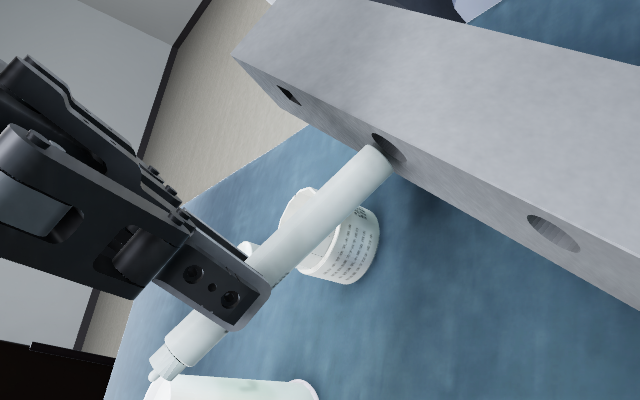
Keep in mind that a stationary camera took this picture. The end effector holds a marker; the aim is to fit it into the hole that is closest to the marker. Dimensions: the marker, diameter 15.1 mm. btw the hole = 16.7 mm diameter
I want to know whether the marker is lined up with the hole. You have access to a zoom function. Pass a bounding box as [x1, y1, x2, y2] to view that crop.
[280, 80, 490, 290]
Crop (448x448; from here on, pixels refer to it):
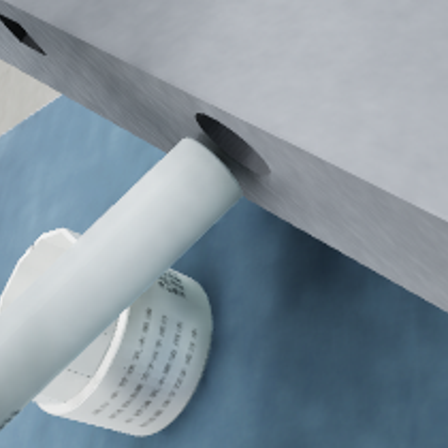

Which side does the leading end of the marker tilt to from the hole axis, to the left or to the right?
Right

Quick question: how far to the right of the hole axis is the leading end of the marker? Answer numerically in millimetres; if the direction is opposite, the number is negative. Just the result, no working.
-0.1

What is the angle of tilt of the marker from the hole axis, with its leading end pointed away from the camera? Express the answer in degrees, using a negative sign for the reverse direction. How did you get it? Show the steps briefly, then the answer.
If it were straight, the marker would be seen about 79° from end-on
It's seen about 77° from end-on
Its back end leans 79 - 77 = 2° nearer to the camera, so its leading end points further from the camera
Answer: +2

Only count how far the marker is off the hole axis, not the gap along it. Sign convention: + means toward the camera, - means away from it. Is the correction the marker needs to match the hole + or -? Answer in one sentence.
The correction is +.
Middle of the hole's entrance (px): [232, 144]
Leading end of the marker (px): [214, 166]
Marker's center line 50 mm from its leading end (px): [16, 357]
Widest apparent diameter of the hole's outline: 96 px
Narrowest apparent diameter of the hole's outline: 21 px
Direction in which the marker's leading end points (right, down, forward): [0.72, -0.69, 0.10]
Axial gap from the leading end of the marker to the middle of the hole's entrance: 2.9 mm
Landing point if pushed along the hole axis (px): [224, 154]
